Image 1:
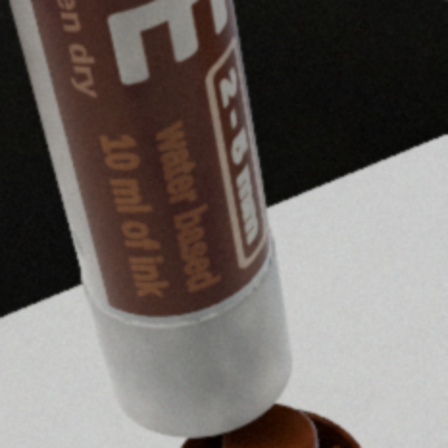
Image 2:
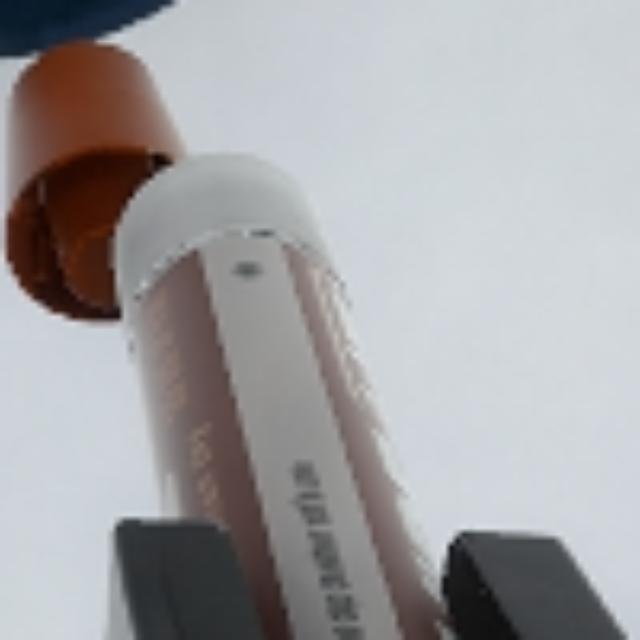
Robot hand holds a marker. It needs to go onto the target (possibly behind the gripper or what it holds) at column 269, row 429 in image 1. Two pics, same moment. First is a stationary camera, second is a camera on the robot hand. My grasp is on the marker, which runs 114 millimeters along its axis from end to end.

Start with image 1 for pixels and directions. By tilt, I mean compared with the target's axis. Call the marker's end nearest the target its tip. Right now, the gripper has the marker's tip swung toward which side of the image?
Right

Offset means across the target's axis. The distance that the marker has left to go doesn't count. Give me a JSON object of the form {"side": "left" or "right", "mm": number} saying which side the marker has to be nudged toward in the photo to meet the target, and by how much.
{"side": "right", "mm": 6}

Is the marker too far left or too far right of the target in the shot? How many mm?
Left, 6 mm

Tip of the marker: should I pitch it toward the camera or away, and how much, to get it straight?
Toward, 5.2°

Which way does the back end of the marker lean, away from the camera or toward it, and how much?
Toward the camera, 5.2 degrees.

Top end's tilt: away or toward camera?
toward

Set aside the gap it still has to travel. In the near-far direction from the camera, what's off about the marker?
It's too far from the camera.
